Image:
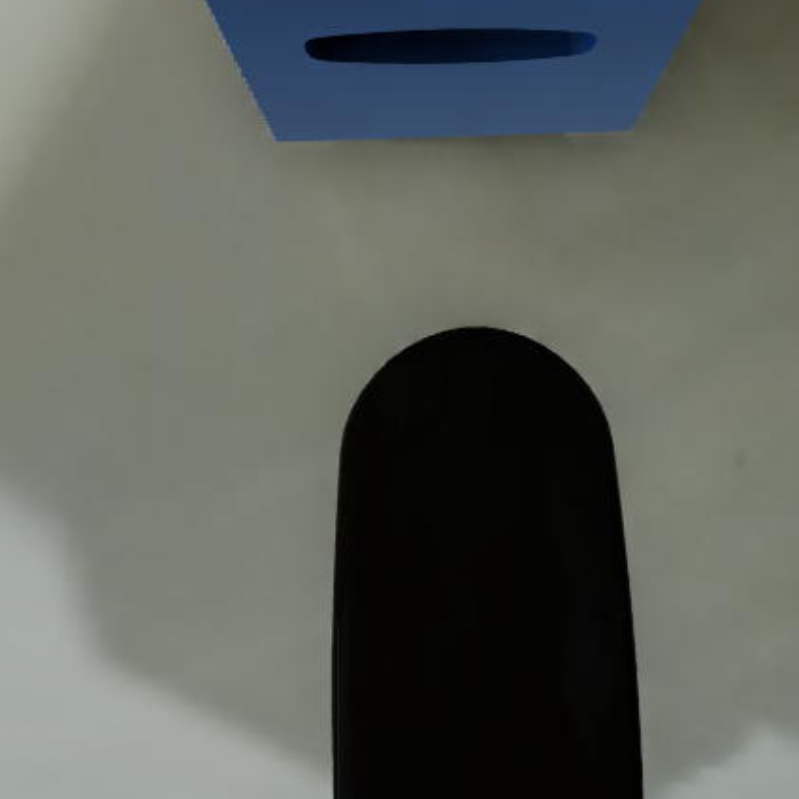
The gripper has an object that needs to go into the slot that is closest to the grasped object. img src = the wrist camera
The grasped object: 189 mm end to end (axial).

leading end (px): [476, 333]
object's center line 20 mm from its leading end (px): [482, 594]
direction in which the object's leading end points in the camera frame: [-0.06, -0.92, 0.40]
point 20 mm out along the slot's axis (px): [473, 307]
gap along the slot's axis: 21.9 mm
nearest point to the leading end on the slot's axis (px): [475, 333]
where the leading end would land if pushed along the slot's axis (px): [454, 46]
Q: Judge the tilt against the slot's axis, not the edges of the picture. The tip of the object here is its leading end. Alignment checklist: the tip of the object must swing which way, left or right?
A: left
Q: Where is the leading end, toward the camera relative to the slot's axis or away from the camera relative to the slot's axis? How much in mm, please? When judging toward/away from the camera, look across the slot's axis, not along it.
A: 0.0 mm
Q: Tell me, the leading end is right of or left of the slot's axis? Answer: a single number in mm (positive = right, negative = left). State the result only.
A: 0.1
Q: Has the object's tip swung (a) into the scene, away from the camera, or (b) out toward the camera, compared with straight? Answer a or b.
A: a
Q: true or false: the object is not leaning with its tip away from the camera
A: false
